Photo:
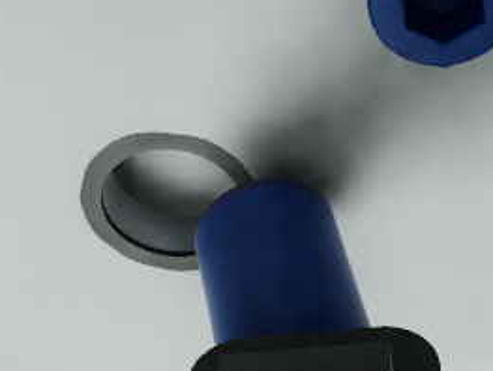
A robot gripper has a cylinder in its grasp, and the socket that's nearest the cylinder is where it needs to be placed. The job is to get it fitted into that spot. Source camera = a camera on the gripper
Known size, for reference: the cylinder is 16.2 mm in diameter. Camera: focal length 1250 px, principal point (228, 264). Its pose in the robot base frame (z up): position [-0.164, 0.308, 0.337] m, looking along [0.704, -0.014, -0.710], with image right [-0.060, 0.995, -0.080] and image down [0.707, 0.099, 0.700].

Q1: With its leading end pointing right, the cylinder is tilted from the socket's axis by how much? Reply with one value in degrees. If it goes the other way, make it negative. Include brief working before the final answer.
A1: Leading end at (264, 231)
10 mm back along its center line: (279, 290)
If it were straight, that would be at (258, 294)
The difference has a component of 20.5 px right
At about 9.19 px/mm, that's 20.5 / 9.19 = 2.2 mm
Its rear end leans asin(2.2 / 10) = 13° that way, so its leading end points left
So: -13
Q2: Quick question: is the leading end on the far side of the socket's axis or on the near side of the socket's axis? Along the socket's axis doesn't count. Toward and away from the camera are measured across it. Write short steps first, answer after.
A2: Leading end at (264, 231), socket at (171, 205)
Gap along the axis ≈ 5.7 mm
Pushed straight in, it lands at (267, 198)
Its miss has a component of 19.0 px to the near side
Scale that way ≈ 6.27 px/mm
Offset = 19.0 / 6.27 = 3.0 mm
So: near side
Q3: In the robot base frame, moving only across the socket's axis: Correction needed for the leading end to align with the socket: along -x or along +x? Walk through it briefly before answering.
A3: Move right ≈ -11.1 mm, along [0.04, 1.00, 0.00]
Move to the far side ≈ 3.0 mm, along [1.00, -0.04, 0.00]
x: -11.1 × 0.04 + 3.0 × 1.0 = 2.6 mm
So: +x
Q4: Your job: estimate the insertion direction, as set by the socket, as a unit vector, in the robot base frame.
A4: [0.00, 0.00, -1.00]
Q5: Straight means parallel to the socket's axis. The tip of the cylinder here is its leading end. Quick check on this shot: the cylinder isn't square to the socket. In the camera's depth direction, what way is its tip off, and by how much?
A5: Away from the camera, 4°
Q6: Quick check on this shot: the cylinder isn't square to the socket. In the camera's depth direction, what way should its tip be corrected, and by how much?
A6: Toward the camera, 4°
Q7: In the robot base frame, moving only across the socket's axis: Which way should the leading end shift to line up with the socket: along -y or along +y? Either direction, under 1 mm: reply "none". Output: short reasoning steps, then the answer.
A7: Move right ≈ -11.1 mm, along [0.04, 1.00, 0.00]
Move to the far side ≈ 3.0 mm, along [1.00, -0.04, 0.00]
y: -11.1 × 1.0 + 3.0 × -0.04 = -11.2 mm
So: -y
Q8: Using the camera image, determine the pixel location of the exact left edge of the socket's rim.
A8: (100, 196)
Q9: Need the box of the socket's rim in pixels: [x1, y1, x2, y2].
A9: [101, 149, 242, 257]
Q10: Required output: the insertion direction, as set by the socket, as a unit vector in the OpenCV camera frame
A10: [0.08, -0.70, 0.71]
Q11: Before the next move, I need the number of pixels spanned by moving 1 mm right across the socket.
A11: 8.4
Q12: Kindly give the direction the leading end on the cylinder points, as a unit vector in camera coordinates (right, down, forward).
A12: [-0.15, -0.66, 0.73]
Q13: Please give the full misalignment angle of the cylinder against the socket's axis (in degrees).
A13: 13 degrees
